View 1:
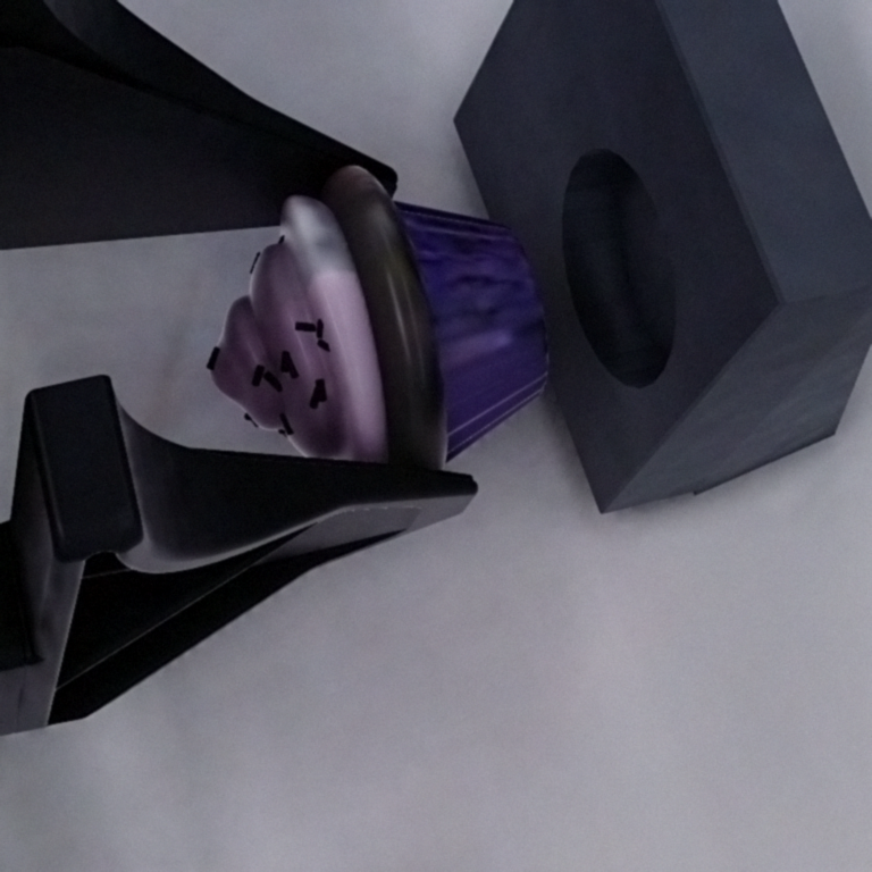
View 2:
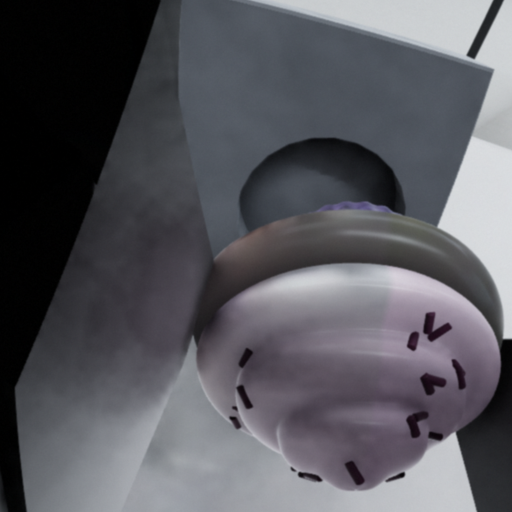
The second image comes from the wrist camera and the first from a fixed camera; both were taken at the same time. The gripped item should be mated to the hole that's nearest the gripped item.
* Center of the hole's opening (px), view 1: (616, 268)
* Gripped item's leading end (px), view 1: (523, 309)
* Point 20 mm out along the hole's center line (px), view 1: (509, 290)
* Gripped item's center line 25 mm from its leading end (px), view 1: (378, 340)
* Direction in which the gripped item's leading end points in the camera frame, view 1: [0.96, -0.21, 0.18]
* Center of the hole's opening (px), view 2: (321, 218)
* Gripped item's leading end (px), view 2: (351, 257)
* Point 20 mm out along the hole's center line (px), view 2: (329, 261)
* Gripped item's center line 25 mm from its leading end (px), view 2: (354, 346)
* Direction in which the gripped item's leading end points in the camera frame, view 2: [0.07, -0.43, 0.90]
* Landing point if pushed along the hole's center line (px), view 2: (341, 215)
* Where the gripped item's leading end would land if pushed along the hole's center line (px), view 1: (629, 287)
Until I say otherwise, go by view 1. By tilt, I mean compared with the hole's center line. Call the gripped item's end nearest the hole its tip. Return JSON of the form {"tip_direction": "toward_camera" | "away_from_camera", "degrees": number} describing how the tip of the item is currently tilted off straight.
{"tip_direction": "toward_camera", "degrees": 10}
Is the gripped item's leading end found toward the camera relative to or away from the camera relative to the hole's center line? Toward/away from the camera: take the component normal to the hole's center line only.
Toward
